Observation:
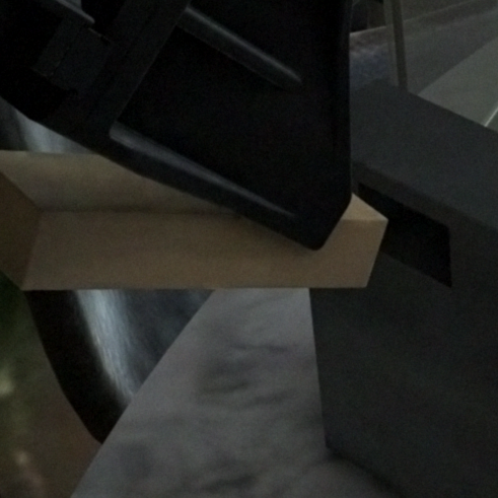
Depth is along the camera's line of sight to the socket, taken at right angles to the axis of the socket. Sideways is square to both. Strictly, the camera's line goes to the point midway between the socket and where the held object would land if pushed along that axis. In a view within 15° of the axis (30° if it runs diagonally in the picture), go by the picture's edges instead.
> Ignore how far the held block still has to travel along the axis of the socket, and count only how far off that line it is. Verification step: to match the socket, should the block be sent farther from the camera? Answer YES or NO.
YES
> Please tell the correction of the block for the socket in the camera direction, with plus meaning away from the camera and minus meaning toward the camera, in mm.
+13 mm
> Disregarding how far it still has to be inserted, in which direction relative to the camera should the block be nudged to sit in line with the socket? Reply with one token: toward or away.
away
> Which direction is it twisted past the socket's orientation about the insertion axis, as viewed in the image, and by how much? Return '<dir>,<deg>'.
clockwise,3
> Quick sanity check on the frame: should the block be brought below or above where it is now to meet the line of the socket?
Below
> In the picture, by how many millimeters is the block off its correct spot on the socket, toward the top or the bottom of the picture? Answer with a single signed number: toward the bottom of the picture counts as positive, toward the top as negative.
-8 mm
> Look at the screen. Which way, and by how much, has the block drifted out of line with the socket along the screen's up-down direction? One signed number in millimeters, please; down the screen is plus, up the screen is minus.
-8 mm
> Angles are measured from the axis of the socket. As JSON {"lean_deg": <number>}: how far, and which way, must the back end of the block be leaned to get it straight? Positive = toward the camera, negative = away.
{"lean_deg": -13}
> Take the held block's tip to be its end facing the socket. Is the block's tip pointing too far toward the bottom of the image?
Yes
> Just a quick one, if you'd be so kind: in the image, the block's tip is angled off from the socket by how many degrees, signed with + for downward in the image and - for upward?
+24°
